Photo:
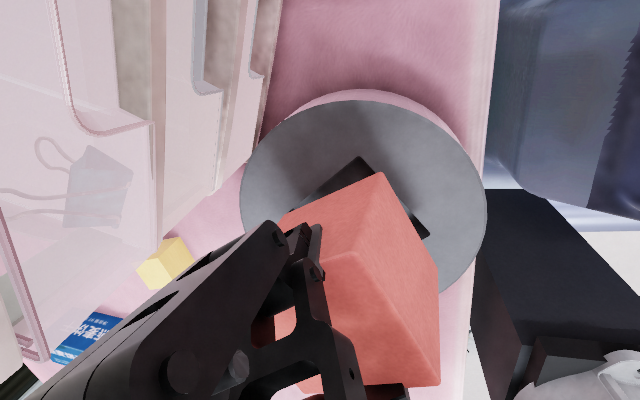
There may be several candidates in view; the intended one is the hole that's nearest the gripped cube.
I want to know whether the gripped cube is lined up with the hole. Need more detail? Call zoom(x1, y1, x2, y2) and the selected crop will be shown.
zoom(230, 40, 570, 380)
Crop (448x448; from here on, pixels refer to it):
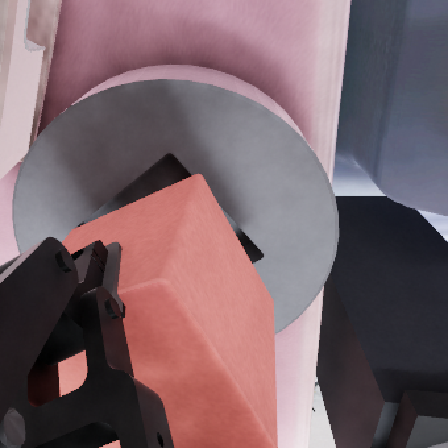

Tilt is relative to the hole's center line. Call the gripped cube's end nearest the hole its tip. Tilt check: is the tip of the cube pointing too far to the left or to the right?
right

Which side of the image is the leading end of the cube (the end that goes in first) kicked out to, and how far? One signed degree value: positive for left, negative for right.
-6.0°

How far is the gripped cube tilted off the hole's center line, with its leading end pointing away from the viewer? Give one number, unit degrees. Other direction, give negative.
-1.2

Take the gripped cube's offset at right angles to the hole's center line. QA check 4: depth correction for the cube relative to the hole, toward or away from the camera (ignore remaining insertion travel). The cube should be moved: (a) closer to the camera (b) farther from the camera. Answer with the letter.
b

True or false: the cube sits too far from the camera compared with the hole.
False

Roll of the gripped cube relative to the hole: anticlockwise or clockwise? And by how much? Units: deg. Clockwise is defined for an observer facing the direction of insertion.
Clockwise, 11.2°

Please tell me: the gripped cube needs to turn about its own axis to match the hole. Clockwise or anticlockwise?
Anticlockwise

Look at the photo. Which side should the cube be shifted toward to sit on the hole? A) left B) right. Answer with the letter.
A

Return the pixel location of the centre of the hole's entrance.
(162, 245)

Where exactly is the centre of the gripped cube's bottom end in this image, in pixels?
(167, 264)

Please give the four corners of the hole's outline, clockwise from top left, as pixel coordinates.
(67, 234), (169, 150), (265, 256), (156, 319)

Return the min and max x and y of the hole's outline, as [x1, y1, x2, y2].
[67, 150, 265, 319]

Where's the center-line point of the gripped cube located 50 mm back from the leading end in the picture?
(140, 345)

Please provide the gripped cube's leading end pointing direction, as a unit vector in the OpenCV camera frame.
[0.30, -0.47, 0.83]

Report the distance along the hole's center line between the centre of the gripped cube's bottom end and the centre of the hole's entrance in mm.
30 mm

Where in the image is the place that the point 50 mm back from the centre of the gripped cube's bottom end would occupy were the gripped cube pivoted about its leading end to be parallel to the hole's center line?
(154, 347)

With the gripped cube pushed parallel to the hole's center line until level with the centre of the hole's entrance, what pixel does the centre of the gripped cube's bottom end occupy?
(173, 230)

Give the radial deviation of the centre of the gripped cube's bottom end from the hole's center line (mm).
11 mm
